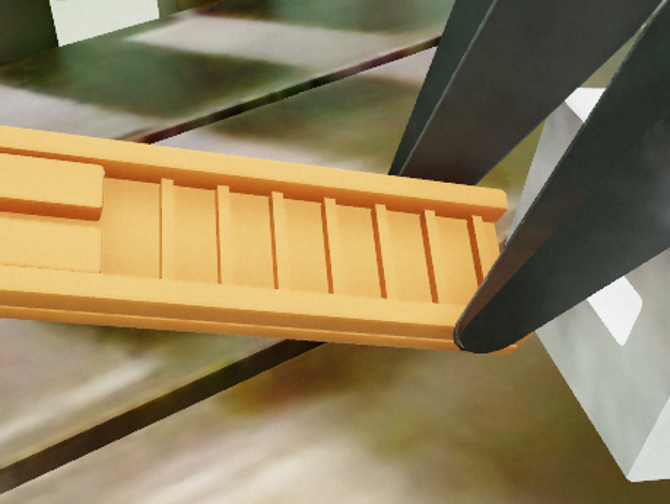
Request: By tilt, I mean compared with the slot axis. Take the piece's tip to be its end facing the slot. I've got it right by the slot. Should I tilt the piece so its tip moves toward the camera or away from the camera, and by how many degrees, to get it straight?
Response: Tip toward the camera, 2.2°

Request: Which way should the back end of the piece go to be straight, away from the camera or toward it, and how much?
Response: Away from the camera, 2.2 degrees.

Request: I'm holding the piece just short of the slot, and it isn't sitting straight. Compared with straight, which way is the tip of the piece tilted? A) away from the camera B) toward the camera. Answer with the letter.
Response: A

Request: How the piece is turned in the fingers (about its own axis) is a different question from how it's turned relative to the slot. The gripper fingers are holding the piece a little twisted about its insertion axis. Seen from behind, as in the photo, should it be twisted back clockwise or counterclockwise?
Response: Counterclockwise

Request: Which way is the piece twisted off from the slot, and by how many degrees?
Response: Clockwise, 23.0°

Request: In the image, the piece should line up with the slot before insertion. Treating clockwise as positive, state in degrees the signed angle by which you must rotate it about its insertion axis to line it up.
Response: -23.0°

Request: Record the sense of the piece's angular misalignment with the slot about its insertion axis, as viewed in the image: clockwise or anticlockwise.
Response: clockwise

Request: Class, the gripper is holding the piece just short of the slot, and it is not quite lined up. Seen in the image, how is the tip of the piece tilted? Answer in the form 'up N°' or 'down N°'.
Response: down 6.7°
